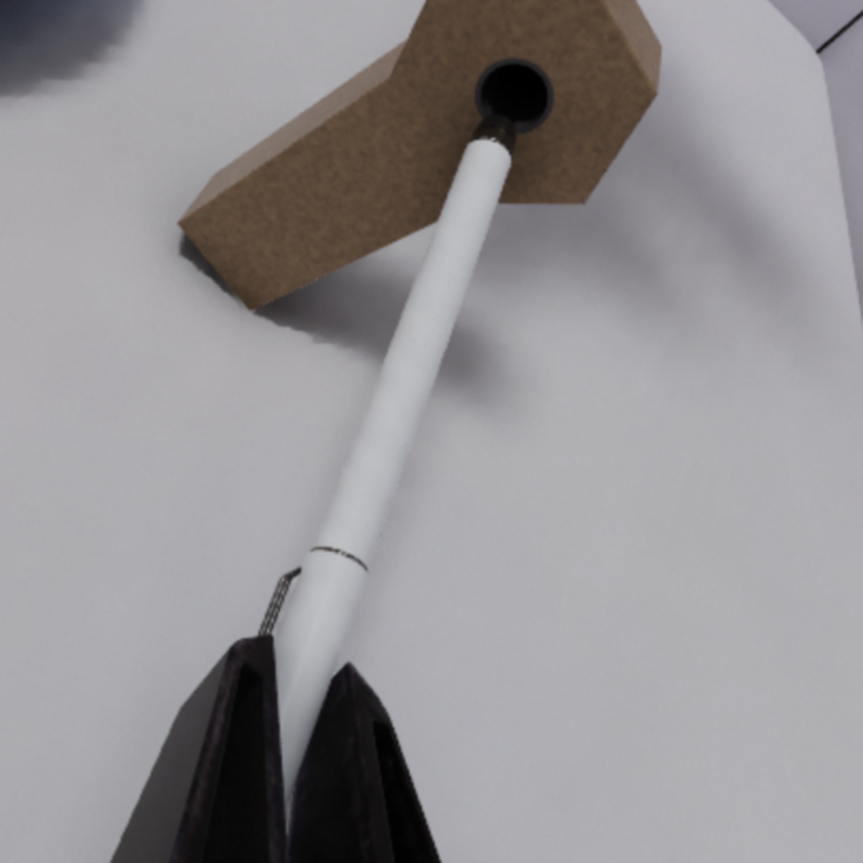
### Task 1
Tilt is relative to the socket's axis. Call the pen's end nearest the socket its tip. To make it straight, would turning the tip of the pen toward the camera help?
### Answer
No
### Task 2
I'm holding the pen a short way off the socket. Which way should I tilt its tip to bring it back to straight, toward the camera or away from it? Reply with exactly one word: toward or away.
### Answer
away
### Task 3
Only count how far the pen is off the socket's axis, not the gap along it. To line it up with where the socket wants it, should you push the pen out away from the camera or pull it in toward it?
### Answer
Pull in
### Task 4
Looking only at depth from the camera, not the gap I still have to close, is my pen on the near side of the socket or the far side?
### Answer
It's on the far side.
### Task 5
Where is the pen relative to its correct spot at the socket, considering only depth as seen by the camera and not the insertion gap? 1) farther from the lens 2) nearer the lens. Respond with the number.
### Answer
1
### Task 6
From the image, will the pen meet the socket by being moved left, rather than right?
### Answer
No
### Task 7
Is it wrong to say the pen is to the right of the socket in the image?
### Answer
Yes
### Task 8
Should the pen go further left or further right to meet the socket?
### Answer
right
